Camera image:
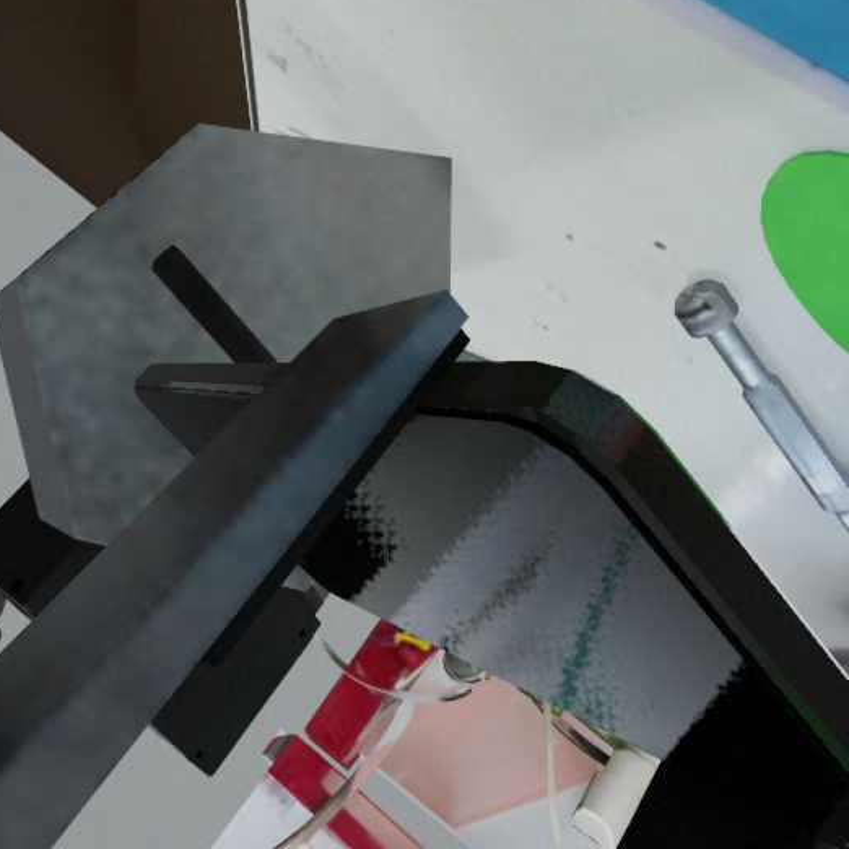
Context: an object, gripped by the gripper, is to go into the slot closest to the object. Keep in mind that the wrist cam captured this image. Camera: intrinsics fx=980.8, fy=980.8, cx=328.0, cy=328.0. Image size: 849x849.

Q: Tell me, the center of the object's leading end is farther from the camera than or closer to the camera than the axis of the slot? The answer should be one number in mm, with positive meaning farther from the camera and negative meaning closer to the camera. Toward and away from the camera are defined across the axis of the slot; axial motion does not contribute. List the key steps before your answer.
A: Leading end at (236,480), slot at (253,359)
Gap along the axis ≈ 22.1 mm
Pushed straight in, it lands at (207,474)
Its miss has a component of 42.9 px closer to the camera
Scale that way ≈ 3.45 px/mm
Offset = 42.9 / 3.45 = 12.4 mm
Answer: -12.4
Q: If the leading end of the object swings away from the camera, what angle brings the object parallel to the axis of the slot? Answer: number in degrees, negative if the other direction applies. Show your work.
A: If it were straight, the object would be seen about 21° from end-on
It's seen about 20° from end-on
Its back end leans 21 - 20 = 1° closer to the camera, so its leading end points farther from the camera
Answer: -1
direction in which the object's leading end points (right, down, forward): [-0.42, 0.03, 0.91]
